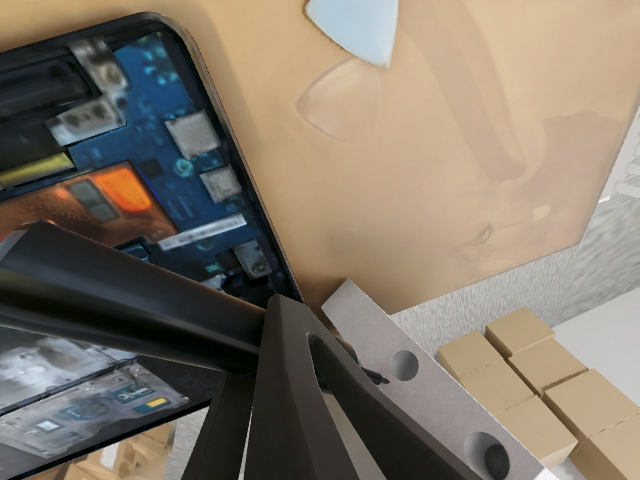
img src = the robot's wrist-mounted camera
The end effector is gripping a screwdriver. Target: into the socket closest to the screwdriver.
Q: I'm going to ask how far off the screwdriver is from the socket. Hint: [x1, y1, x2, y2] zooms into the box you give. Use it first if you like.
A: [350, 310, 460, 420]
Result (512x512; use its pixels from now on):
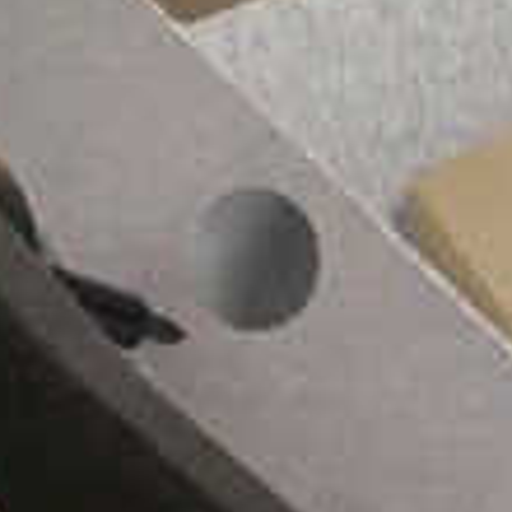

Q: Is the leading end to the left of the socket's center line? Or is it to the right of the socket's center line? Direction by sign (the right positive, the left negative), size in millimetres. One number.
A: -7.3

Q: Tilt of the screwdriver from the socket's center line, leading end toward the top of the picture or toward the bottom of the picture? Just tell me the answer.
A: Up

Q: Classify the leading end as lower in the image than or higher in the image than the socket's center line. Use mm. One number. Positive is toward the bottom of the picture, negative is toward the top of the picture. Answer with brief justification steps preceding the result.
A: Leading end at [182, 336], socket at [252, 256]
Gap along the axis ≈ 3.7 mm
Pushed straight in, it lands at [198, 346]
Its miss has a component of 75.8 px toward the bottom of the picture
Scale that way ≈ 10.82 px/mm
Offset = 75.8 / 10.82 = 7.0 mm
Answer: 7.0

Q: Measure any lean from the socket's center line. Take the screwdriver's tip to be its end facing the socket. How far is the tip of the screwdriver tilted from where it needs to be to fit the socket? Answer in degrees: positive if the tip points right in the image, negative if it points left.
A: +6°

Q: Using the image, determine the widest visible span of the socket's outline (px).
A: 145 px

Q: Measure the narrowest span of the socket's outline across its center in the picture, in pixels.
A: 132 px

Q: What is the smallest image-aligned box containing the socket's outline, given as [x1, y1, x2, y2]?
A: [187, 186, 320, 331]

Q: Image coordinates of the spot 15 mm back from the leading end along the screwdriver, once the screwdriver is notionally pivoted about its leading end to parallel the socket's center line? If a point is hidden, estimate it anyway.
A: [108, 290]

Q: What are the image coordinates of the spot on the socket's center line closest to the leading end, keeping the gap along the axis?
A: [236, 245]
